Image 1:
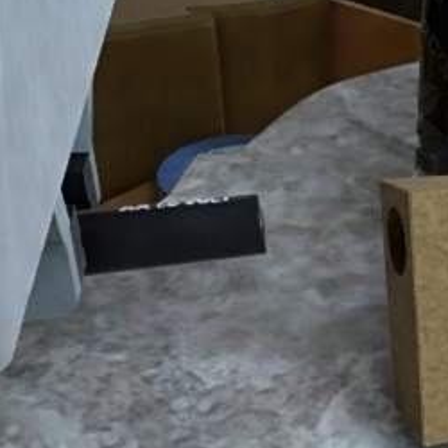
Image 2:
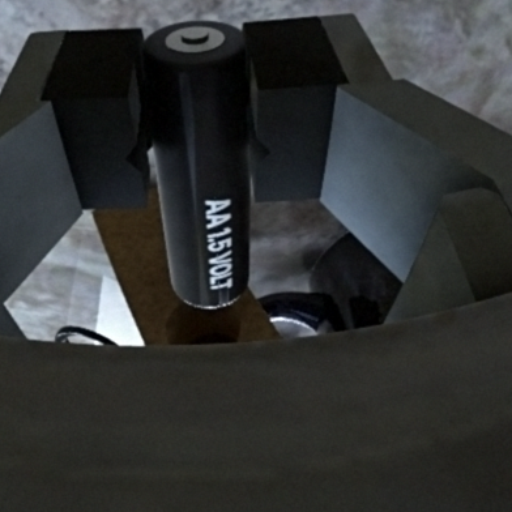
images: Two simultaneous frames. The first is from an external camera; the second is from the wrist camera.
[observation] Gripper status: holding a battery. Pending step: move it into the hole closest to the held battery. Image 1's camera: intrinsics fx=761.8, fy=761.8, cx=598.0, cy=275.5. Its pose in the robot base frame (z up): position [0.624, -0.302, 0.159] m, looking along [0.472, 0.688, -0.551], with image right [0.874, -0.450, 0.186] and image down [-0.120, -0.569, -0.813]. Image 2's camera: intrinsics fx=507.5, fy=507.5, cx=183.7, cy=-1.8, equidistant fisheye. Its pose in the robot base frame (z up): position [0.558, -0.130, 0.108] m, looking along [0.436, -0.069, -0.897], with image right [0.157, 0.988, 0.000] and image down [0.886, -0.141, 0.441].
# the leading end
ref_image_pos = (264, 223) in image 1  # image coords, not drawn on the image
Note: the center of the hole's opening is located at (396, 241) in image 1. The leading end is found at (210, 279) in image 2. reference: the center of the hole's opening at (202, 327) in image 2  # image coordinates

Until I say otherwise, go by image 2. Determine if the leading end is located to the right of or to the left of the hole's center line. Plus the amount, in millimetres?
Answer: 4.0 mm right
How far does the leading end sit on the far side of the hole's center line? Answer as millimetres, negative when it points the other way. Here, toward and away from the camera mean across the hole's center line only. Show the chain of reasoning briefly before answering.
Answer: Image 2: leading end at (210, 279), hole at (202, 327)
Image 1: leading end at (264, 223), hole at (396, 241)
Let g be the gap along the axis, d the offset away from image 2's camera, and s the offset to the right in image 2
s ≈ 4.0 mm
In image 2 it looks 8.4 mm out along the axis: 0.46 g + 0.89 d - 0.03 s = 8.4
In image 1 it looks 29.1 mm out along the axis: 0.97 g + 0.09 d + 0.21 s = 29.1
Solving: g = 29.7 mm, d = -5.8 mm
So: -5.8
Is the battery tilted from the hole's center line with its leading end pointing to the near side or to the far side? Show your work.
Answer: Leading end at (210, 279)
50 mm back along its center line: (194, 35)
If it were straight, that would be at (161, 56)
The difference has a component of 15.8 px to the far side
At about 4.16 px/mm, that's 15.8 / 4.16 = 3.8 mm
Its tail end leans asin(3.8 / 50) = 4° that way, so its leading end points to the near side
So: near side
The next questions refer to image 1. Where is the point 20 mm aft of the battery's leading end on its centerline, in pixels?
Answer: (167, 234)
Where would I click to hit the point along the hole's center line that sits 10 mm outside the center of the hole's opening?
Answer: (355, 245)
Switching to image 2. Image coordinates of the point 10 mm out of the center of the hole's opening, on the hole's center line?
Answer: (197, 308)
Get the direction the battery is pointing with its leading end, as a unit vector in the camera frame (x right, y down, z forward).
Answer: [0.07, 0.93, 0.35]
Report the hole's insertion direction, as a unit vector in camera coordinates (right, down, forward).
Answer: [0.15, 0.89, 0.44]
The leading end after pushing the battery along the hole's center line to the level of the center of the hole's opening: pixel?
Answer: (225, 343)
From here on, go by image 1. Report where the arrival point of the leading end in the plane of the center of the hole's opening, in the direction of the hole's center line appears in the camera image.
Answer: (392, 214)
